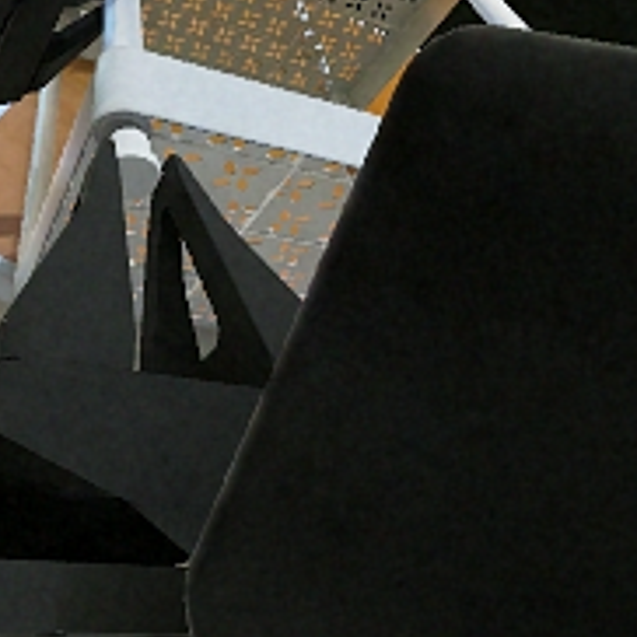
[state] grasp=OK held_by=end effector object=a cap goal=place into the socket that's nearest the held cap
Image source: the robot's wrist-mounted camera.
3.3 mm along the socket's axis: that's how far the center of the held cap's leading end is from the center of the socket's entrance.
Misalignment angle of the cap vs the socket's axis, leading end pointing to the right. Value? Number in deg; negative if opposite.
-1

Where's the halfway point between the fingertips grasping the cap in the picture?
(134, 159)

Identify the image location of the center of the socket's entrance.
(122, 134)

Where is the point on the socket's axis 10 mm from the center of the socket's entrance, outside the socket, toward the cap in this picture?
(122, 158)

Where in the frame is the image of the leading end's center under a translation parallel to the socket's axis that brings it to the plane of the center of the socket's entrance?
(128, 135)

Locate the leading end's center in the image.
(128, 143)

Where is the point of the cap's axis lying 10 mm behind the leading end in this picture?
(129, 164)
